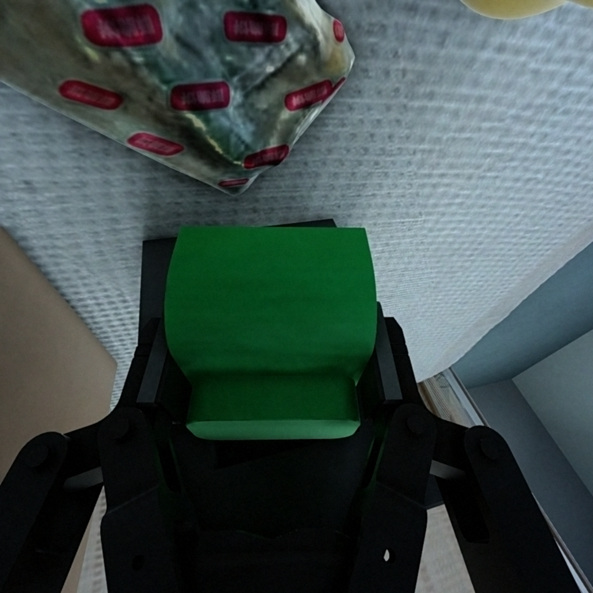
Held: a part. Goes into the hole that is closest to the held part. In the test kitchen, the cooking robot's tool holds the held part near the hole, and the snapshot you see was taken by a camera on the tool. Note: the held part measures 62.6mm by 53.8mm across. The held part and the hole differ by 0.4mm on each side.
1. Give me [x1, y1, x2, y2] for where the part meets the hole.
[110, 220, 410, 520]
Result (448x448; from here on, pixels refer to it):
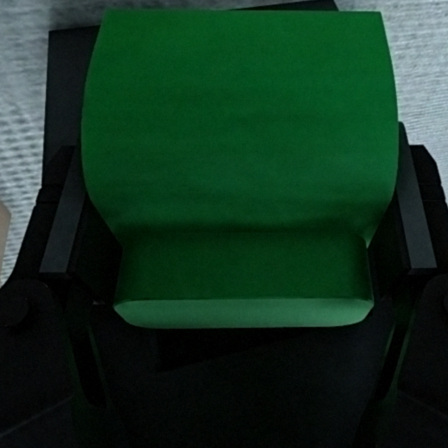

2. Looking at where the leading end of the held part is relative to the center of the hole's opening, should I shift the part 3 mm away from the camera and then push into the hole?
Not yet. That move goes the wrong way. Tilt the part's back end 2° right, pivoting on its leading end. Turn it 13° counterclockwise, as seen from its back end. Shift the part 3 mm towards the camera. Then guide it straight in.

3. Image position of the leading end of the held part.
[249, 231]

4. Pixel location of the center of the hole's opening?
[248, 248]

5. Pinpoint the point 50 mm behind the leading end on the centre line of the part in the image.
[243, 141]

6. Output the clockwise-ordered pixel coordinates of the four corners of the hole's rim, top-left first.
[135, 190], [319, 155], [377, 314], [151, 374]

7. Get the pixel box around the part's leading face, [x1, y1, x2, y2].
[139, 155, 354, 329]

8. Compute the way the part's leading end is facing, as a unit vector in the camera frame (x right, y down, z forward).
[-0.03, 0.59, 0.81]

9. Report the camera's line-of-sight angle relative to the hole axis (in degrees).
21°

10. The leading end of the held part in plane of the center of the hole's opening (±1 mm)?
no

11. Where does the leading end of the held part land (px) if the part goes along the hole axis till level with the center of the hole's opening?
[248, 238]

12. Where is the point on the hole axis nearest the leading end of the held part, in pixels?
[248, 241]

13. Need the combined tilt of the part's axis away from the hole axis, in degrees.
2°
